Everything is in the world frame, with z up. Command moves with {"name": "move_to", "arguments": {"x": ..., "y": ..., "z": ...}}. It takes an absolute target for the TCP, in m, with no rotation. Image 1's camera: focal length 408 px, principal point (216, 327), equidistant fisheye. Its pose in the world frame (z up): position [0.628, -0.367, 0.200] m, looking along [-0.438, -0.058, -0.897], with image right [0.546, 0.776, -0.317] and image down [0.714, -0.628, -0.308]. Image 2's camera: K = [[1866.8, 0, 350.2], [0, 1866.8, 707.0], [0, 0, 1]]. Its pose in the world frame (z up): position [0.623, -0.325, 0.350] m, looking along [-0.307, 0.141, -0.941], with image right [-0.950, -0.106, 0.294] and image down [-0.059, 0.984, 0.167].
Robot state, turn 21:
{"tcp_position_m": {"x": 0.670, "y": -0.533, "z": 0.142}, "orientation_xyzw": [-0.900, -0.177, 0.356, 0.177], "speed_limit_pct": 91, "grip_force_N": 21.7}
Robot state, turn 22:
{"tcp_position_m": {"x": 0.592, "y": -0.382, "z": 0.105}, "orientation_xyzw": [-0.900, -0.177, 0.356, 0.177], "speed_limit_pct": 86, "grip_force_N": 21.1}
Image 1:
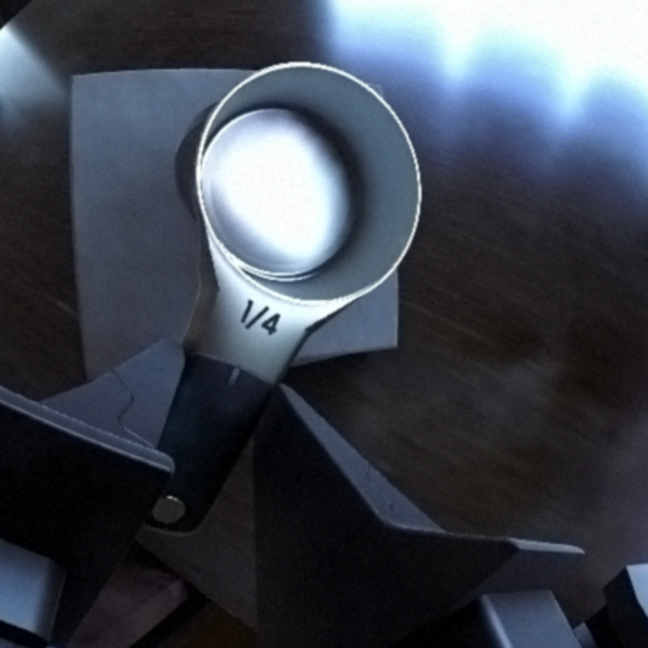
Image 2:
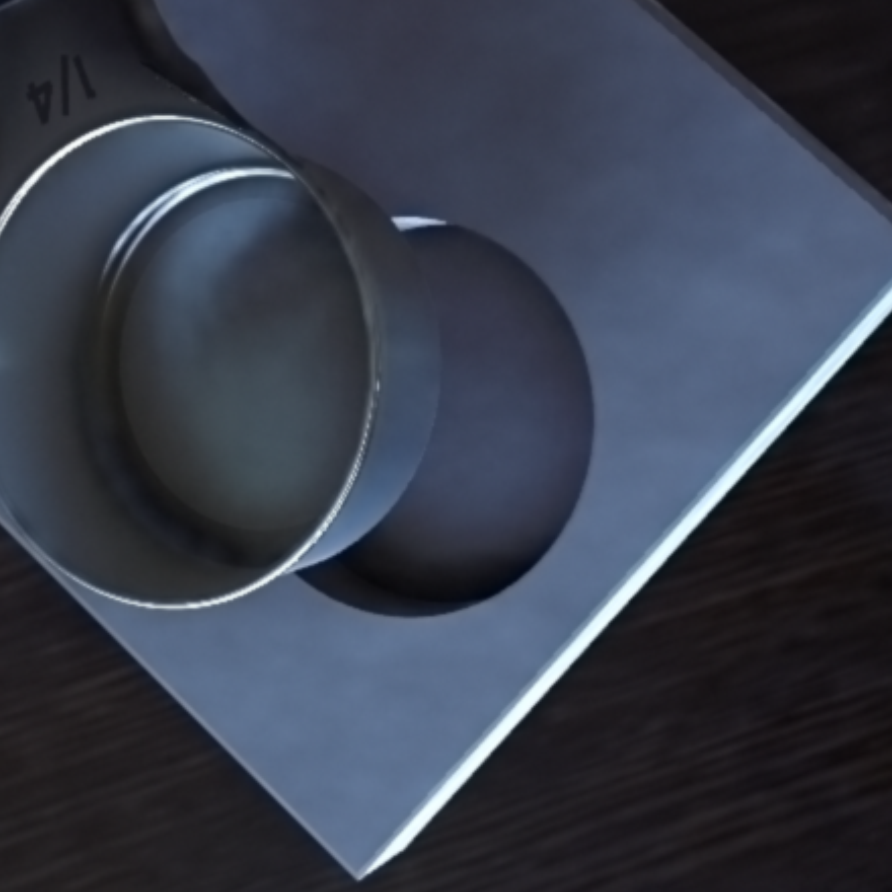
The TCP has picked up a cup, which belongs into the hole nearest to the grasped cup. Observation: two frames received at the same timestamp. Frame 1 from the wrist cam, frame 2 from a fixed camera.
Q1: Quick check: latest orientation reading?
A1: [-0.900, -0.177, 0.356, 0.177]
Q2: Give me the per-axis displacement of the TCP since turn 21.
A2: {"x": -0.078, "y": 0.151, "z": -0.037}
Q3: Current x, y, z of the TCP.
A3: {"x": 0.592, "y": -0.382, "z": 0.105}
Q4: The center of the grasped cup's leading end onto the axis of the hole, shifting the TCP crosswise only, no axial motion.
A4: {"name": "move_to", "arguments": {"x": 0.584, "y": -0.375, "z": 0.111}}
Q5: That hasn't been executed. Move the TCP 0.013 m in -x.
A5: {"name": "move_to", "arguments": {"x": 0.579, "y": -0.382, "z": 0.105}}
